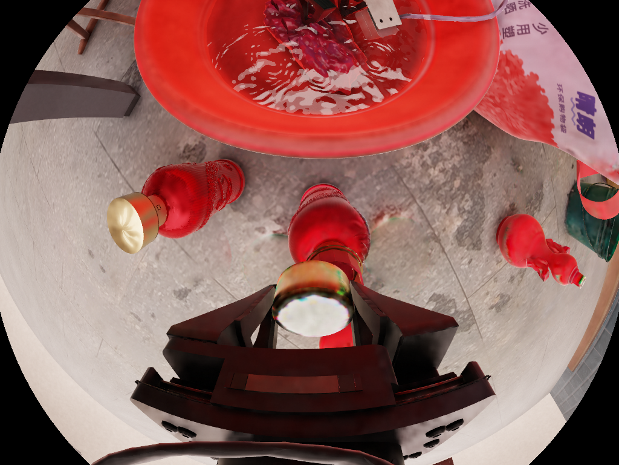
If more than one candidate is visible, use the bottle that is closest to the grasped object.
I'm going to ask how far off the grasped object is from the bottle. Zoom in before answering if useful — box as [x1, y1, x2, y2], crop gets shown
[220, 180, 400, 360]
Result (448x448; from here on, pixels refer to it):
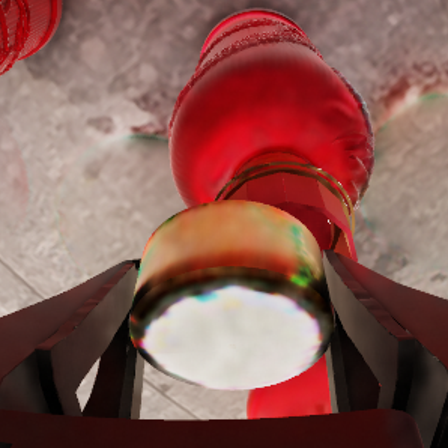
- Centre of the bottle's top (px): x=286, y=265
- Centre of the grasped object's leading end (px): x=231, y=268
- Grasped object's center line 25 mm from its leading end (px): x=232, y=348
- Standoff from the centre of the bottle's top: 11 mm
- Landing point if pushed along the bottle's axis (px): x=232, y=245

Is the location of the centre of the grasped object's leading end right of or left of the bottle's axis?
Left

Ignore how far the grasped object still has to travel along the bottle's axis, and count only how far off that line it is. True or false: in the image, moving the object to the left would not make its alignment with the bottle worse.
False

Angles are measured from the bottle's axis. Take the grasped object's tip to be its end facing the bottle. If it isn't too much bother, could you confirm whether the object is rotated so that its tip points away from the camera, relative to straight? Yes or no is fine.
No

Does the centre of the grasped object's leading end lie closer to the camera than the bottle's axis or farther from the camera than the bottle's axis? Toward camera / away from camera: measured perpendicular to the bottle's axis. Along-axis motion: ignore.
Closer

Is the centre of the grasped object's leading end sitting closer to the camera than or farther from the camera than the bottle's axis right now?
Closer
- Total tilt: 10.1°
